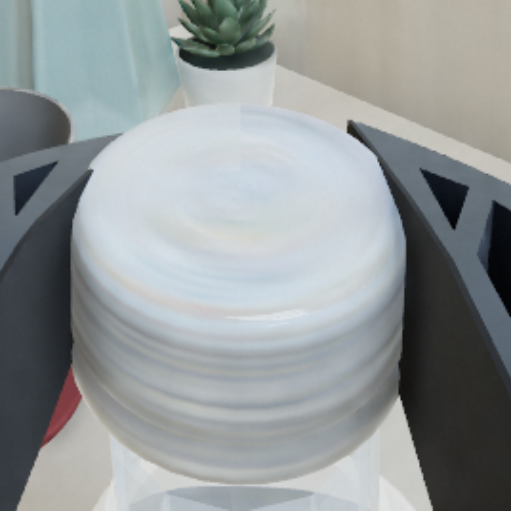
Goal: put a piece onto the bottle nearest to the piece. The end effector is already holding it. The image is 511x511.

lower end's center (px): (236, 328)
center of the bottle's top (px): (240, 394)
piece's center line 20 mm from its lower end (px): (238, 194)
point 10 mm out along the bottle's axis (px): (237, 329)
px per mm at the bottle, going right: 7.7
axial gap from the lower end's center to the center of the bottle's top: 11.8 mm
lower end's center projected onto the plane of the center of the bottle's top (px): (240, 406)

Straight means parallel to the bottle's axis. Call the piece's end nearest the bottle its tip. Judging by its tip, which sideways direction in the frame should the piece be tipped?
Right

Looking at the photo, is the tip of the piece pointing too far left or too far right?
It's pointing too far left.

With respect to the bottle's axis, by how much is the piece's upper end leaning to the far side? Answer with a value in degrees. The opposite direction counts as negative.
-5

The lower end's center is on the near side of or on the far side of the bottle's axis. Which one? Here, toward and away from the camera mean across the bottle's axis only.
near side

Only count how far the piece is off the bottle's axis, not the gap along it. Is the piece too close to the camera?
Yes.
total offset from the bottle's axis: 1.9 mm
